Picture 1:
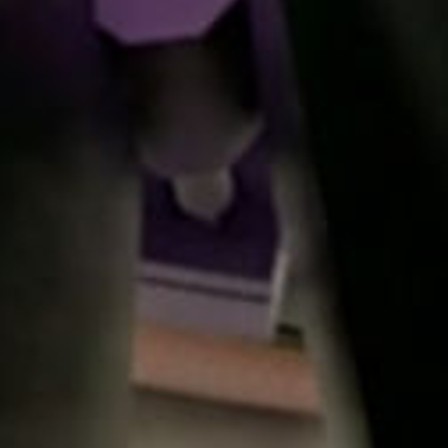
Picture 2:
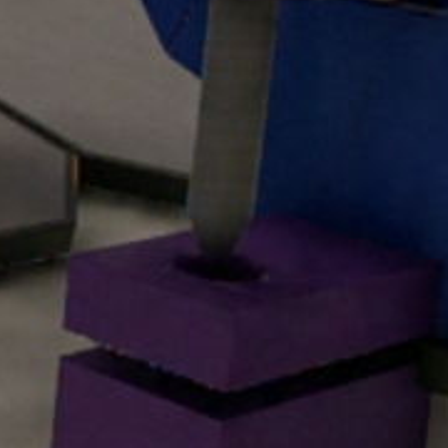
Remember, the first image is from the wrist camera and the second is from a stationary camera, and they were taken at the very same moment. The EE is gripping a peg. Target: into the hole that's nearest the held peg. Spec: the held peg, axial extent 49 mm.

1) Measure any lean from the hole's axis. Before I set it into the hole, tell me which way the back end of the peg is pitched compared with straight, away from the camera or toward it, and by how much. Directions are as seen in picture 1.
Away from the camera by 4°

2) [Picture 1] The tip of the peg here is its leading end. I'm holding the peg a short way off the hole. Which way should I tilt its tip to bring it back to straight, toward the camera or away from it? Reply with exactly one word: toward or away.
away

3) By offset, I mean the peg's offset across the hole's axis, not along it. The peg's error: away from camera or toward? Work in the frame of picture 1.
Toward the camera.

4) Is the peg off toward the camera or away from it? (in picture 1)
toward

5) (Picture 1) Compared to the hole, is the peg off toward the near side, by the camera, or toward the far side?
Toward the near side, 2.4 mm.
